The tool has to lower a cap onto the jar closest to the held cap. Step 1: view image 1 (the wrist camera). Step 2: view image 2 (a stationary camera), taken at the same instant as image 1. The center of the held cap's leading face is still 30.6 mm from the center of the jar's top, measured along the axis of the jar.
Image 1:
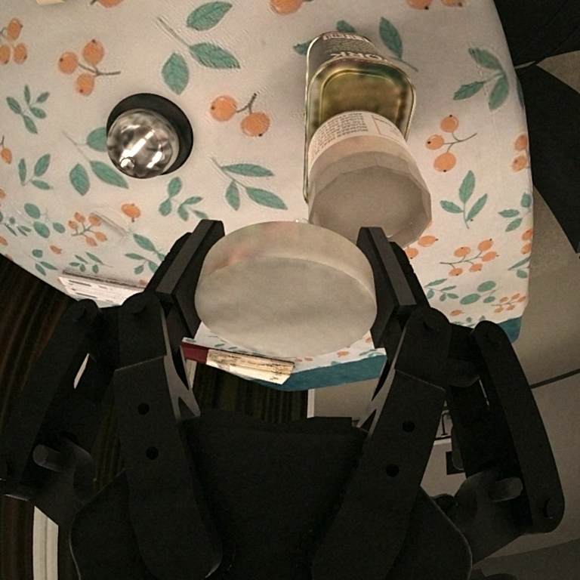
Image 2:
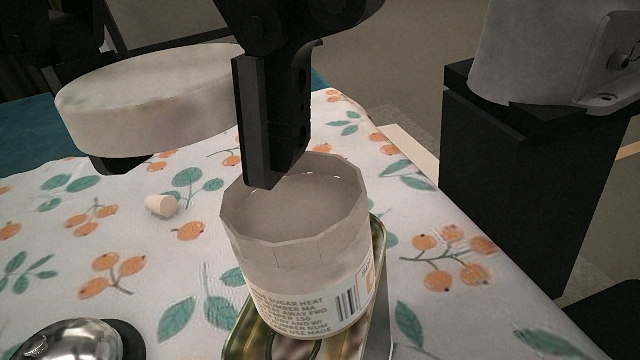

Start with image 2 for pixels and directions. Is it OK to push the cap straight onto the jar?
Not yet. Tilt the cap's back end 3° towards the camera, pivoting on its leading end. Shift the cap 26.6 mm right and 15.7 mm towards the camera. Then guide it straight on.
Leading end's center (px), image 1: x=287, y=286
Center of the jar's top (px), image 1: x=371, y=218
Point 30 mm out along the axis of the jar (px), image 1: x=382, y=283
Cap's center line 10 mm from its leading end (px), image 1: x=285, y=312
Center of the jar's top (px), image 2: x=292, y=191
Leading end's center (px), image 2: x=174, y=111
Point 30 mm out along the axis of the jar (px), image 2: x=272, y=109
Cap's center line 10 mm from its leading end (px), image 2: x=162, y=79
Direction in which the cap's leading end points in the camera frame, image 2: [0.13, 0.83, 0.54]
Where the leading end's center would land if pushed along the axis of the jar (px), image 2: x=207, y=190
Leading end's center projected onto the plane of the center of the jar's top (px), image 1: x=291, y=220
